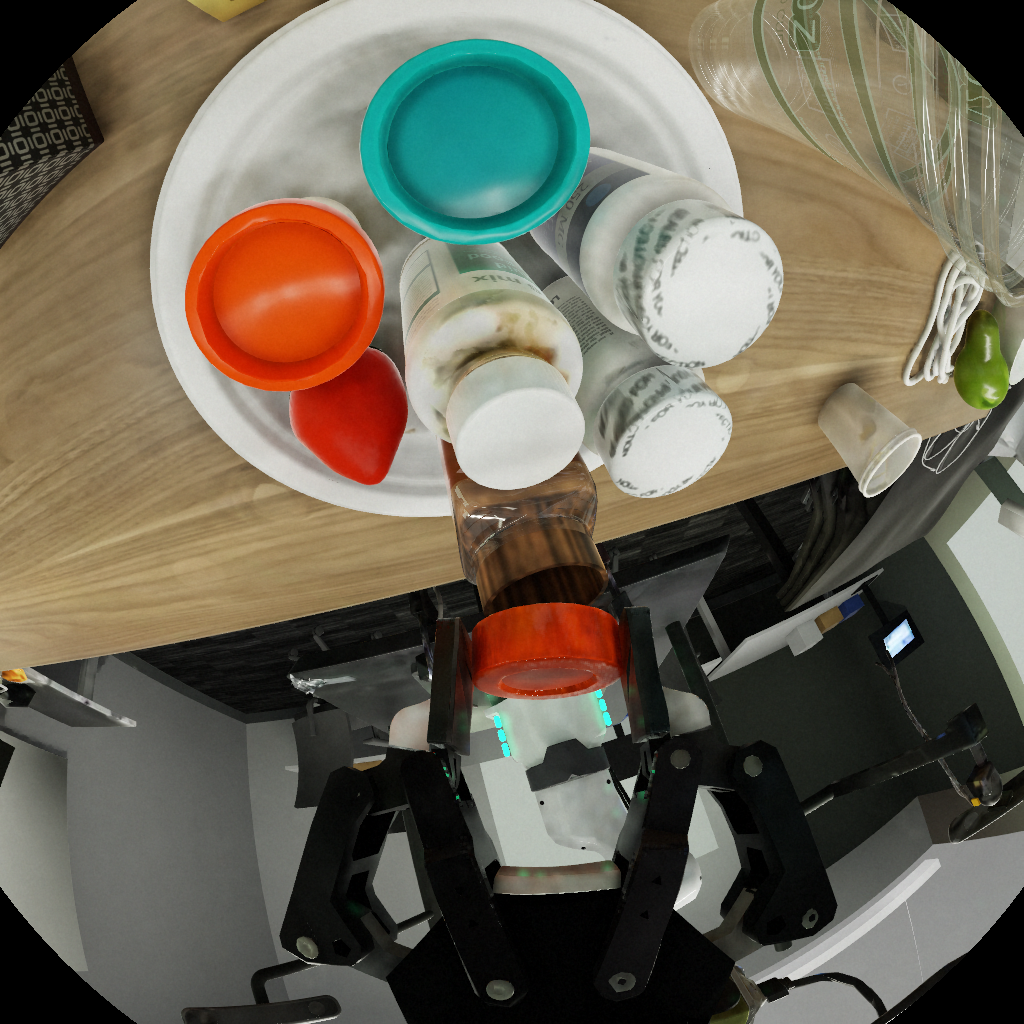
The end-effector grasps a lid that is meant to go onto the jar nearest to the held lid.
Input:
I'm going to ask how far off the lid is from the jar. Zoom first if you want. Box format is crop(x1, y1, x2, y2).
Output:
crop(430, 450, 680, 700)
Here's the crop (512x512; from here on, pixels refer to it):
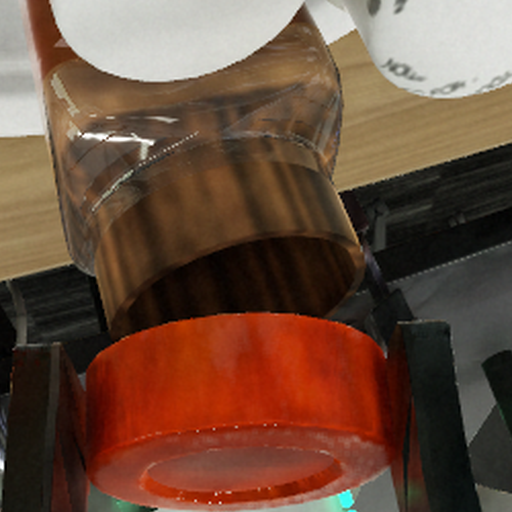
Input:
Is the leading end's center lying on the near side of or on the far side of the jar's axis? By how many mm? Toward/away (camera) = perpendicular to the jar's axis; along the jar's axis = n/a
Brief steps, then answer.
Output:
Leading end at x=235, y=378, jar at x=241, y=307
Gap along the axis ≈ 5.5 mm
Pushed straight on, it lands at x=225, y=346
Its miss has a component of 32.0 px to the far side
Scale that way ≈ 2.86 px/mm
Offset = 32.0 / 2.86 = 11.2 mm
Final answer: 11.2 mm to the far side
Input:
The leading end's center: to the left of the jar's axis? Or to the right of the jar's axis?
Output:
left
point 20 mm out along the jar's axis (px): x=285, y=438
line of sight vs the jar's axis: 64°
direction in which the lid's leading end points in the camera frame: [-0.02, -0.78, 0.62]
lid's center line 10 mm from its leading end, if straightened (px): x=255, y=439
